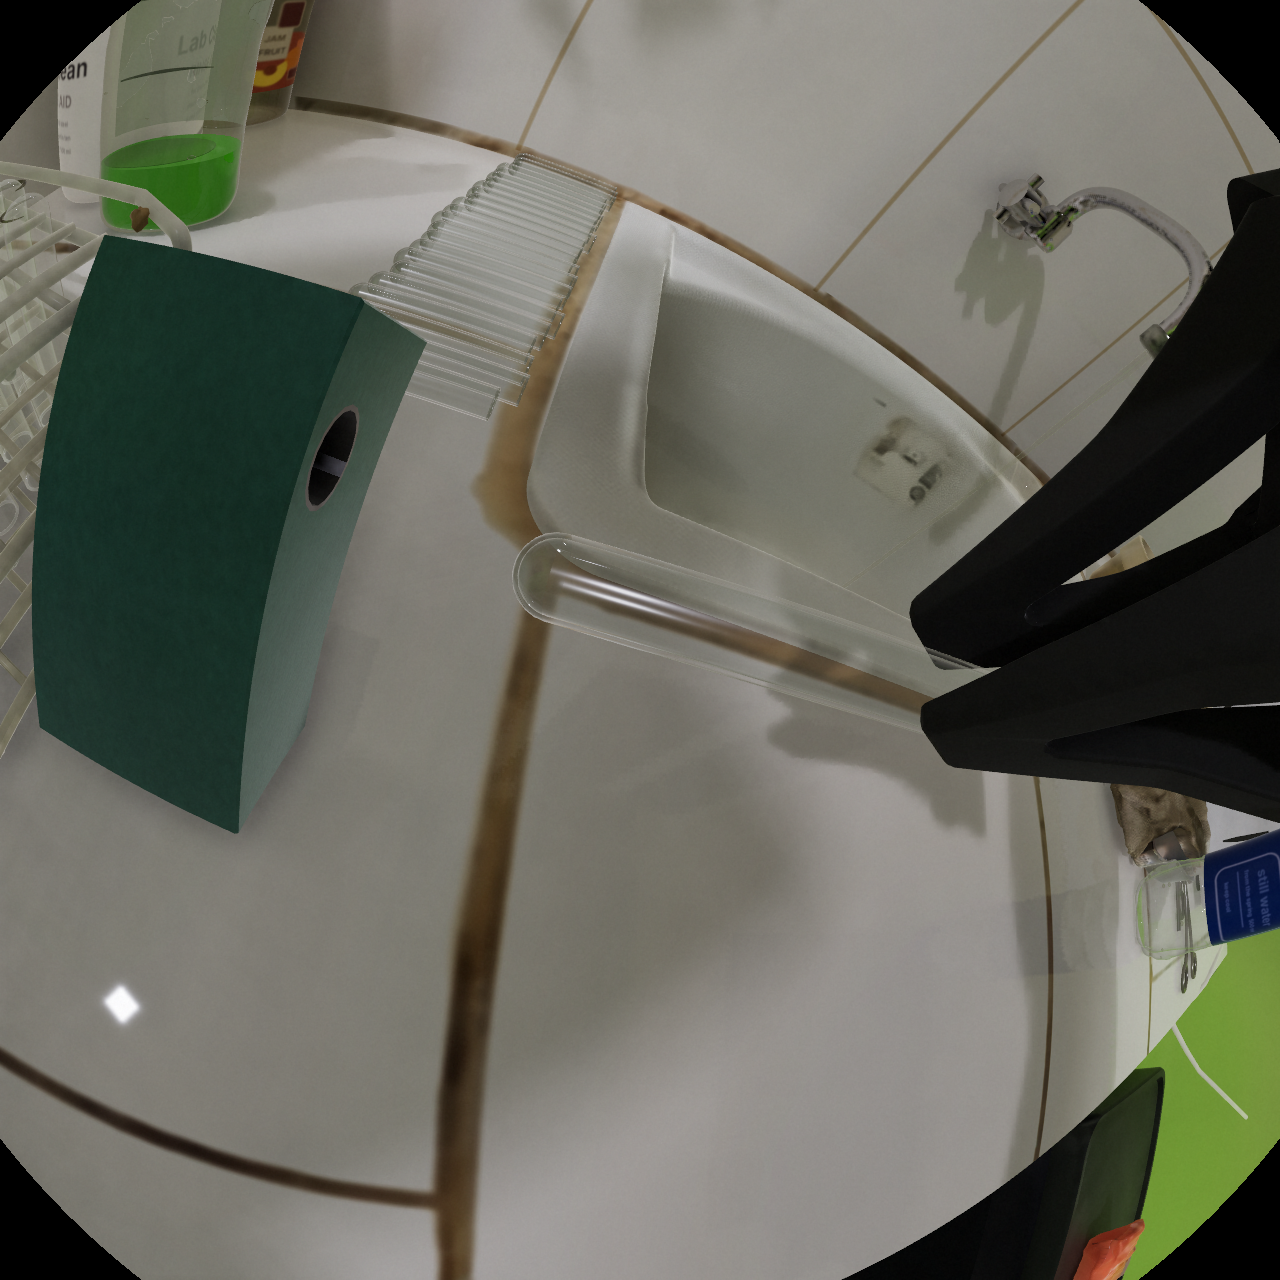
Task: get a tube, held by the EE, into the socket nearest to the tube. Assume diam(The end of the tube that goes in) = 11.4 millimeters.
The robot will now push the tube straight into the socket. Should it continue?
Not yet. Tilt the tube's tail end 6° down in the image and 18° away from the camera, pivoting on its leading end. Move the tube 4.2 mm up in the image and 4.9 mm away from the camera. Then push it straight in.
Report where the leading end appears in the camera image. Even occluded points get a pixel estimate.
(515, 565)
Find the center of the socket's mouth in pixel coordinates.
(333, 458)
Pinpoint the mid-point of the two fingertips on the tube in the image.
(929, 686)
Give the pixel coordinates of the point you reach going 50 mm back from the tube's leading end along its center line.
(885, 678)
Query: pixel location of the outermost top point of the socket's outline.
(353, 411)
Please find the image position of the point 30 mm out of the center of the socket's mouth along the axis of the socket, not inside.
(532, 537)
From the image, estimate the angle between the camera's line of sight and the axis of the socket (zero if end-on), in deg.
71°
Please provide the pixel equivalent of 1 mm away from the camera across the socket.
2.2
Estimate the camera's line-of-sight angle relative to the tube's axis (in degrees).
75°
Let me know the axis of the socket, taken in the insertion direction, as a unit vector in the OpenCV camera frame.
[-0.89, -0.35, -0.30]
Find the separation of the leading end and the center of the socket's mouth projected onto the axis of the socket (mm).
29.1 mm
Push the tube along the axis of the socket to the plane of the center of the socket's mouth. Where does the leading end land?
(310, 483)
